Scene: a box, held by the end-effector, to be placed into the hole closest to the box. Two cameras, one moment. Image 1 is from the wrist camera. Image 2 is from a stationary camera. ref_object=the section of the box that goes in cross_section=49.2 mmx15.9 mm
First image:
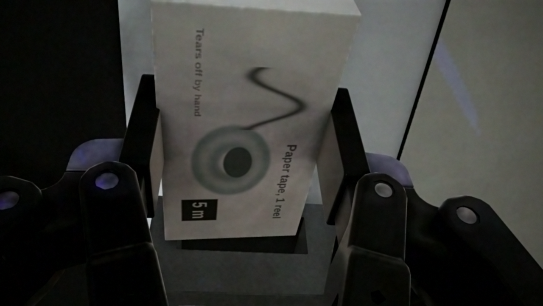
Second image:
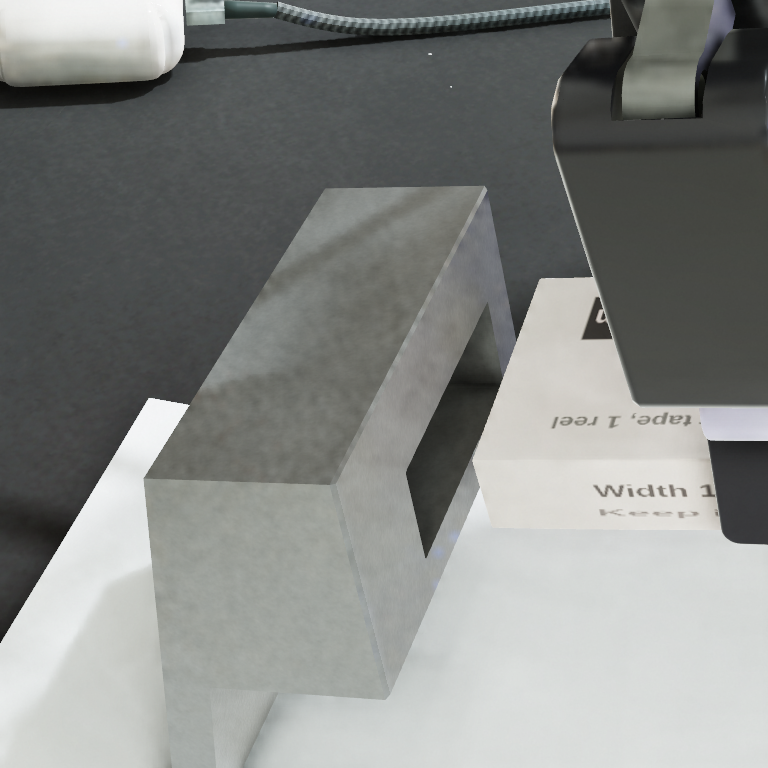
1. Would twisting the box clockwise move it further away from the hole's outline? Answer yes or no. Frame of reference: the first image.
No
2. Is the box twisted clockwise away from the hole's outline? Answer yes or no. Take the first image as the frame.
No
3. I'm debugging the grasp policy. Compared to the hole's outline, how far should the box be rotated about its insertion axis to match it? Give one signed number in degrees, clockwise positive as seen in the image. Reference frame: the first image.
6°
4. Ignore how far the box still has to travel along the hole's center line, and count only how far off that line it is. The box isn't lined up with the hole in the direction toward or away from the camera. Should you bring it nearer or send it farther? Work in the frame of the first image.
Farther
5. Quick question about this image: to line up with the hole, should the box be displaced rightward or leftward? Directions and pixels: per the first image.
It should be displaced rightward.
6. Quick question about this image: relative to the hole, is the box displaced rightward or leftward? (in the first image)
It's displaced leftward.
